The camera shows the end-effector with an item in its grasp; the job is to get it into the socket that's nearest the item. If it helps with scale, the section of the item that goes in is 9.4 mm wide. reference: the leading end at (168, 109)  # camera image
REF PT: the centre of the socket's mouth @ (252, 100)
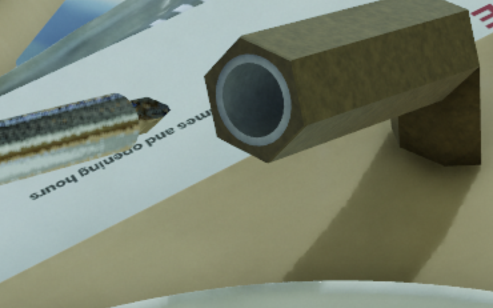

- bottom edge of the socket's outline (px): (263, 136)
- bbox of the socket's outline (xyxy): [222, 62, 284, 137]
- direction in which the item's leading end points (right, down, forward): [0.72, -0.19, 0.67]
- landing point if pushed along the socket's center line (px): (229, 91)

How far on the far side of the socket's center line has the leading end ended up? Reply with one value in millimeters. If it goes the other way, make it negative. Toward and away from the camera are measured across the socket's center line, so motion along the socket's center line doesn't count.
4

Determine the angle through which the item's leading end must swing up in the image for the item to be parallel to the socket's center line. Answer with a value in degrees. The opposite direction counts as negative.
1

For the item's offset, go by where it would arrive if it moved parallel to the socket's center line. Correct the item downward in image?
Yes

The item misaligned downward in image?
No

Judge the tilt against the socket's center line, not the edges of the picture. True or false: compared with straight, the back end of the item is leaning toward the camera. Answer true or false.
false
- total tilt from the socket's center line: 4°
